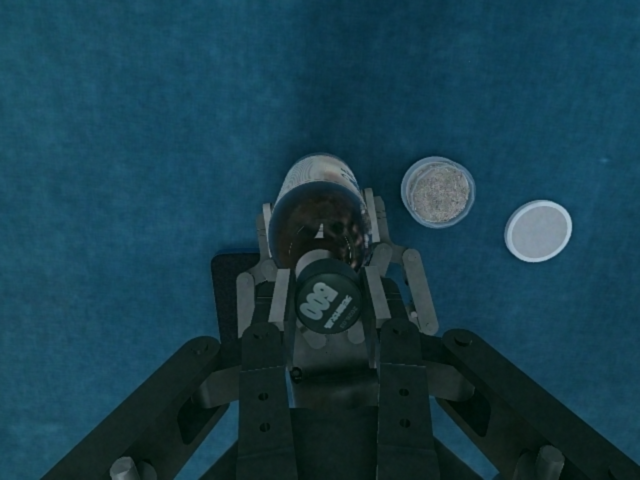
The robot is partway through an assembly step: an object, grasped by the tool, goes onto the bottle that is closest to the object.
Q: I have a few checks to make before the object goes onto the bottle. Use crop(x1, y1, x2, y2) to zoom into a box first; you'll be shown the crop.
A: crop(250, 210, 380, 340)
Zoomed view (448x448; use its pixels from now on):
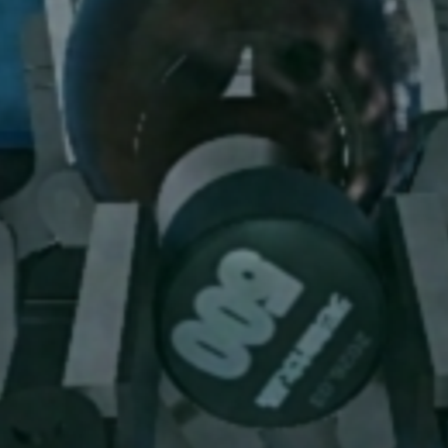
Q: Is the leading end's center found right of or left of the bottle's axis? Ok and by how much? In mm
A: Right, 3 mm
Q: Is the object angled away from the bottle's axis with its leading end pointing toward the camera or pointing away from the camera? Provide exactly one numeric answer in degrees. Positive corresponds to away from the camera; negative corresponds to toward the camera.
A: 0.4
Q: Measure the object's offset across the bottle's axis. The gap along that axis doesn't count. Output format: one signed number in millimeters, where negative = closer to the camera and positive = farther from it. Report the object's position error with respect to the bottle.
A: -3
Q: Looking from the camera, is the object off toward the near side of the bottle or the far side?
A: Near side
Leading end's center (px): [268, 269]
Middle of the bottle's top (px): [241, 215]
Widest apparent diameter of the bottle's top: 171 px
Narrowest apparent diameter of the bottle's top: 155 px
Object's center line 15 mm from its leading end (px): [271, 325]
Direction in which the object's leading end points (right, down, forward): [0.00, -0.33, 0.95]
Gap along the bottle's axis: 23 mm
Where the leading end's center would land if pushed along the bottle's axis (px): [265, 196]
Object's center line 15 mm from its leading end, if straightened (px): [270, 326]
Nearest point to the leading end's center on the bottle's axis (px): [241, 289]
